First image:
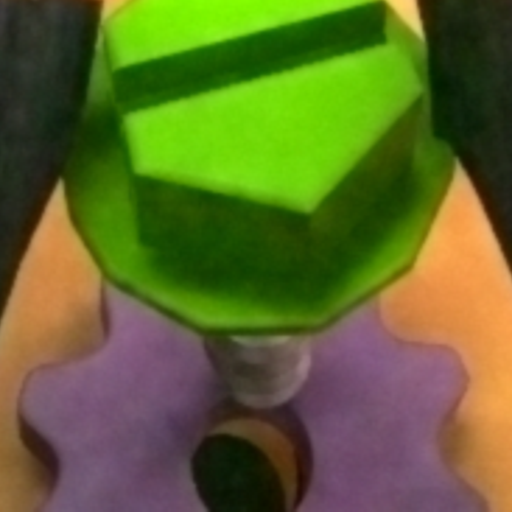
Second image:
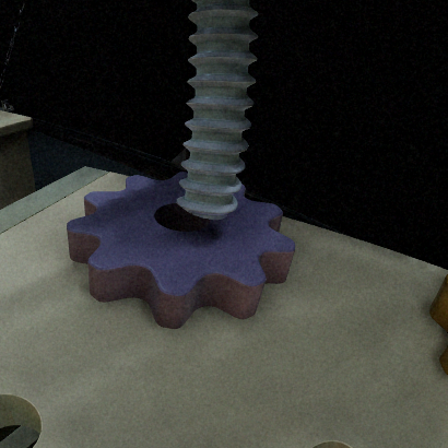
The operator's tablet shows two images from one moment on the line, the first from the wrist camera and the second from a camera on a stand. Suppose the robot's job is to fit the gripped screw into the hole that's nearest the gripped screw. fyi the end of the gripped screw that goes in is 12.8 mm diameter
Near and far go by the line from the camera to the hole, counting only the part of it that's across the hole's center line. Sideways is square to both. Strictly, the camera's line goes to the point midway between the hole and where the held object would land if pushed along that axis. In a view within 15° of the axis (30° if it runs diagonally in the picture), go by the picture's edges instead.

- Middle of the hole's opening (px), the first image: [252, 458]
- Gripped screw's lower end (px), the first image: [261, 354]
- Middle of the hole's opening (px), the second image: [182, 215]
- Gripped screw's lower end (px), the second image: [202, 210]
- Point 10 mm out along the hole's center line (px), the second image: [185, 175]
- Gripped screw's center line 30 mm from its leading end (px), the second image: [218, 58]
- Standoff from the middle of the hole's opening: 5.7 mm
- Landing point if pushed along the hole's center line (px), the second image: [199, 234]
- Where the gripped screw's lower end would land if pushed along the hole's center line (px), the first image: [257, 375]

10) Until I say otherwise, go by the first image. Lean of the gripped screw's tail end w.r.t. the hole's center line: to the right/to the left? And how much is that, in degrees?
Left, 5°

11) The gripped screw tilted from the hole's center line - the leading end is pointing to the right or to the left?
Right

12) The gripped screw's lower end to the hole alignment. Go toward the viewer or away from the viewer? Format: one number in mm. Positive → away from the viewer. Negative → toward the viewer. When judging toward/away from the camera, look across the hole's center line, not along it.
-8.2

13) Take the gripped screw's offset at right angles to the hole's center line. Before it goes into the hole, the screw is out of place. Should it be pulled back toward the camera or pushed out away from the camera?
Pulled back
